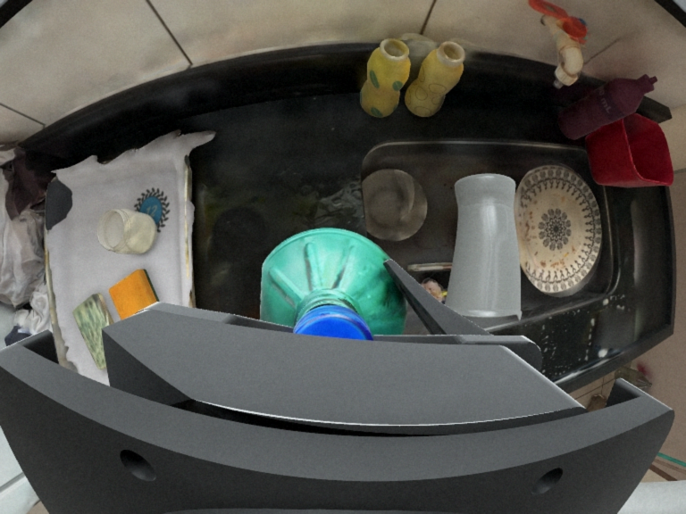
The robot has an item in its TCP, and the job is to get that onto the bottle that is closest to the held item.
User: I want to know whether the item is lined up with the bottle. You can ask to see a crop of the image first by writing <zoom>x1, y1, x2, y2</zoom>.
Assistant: <zoom>220, 260, 370, 410</zoom>
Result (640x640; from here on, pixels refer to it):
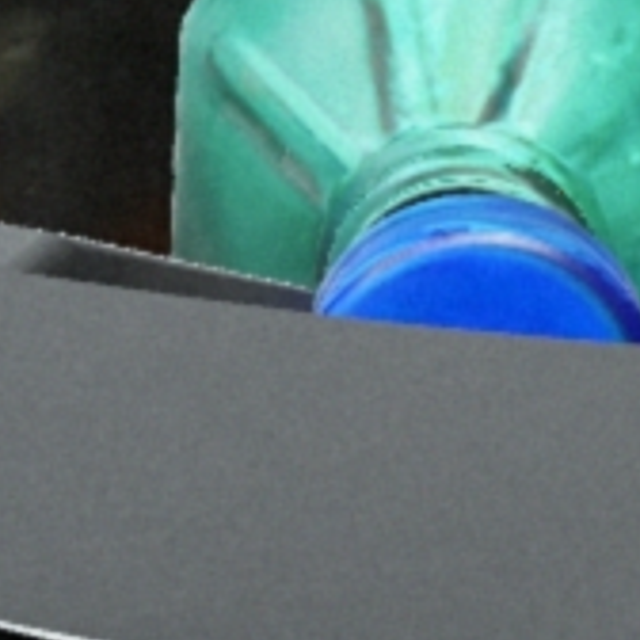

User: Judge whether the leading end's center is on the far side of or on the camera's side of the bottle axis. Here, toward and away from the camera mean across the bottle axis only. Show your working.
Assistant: Leading end at (477, 364), bottle at (465, 313)
Gap along the axis ≈ 3.1 mm
Pushed straight on, it lands at (477, 356)
Its miss has a component of 42.9 px away from the camera
Scale that way ≈ 9.33 px/mm
Offset = 42.9 / 9.33 = 4.6 mm
Answer: Far side

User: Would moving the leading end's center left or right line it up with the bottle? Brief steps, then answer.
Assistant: Leading end at (477, 364), bottle at (465, 313)
Gap along the axis ≈ 3.1 mm
Pushed straight on, it lands at (477, 356)
Its miss has a component of 10.4 px right
Scale that way ≈ 9.79 px/mm
Offset = 10.4 / 9.79 = 1.1 mm
Answer: Left

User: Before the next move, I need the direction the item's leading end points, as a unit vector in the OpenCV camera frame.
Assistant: [-0.05, 0.09, 0.99]

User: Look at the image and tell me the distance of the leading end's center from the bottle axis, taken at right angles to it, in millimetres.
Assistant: 4.7 mm
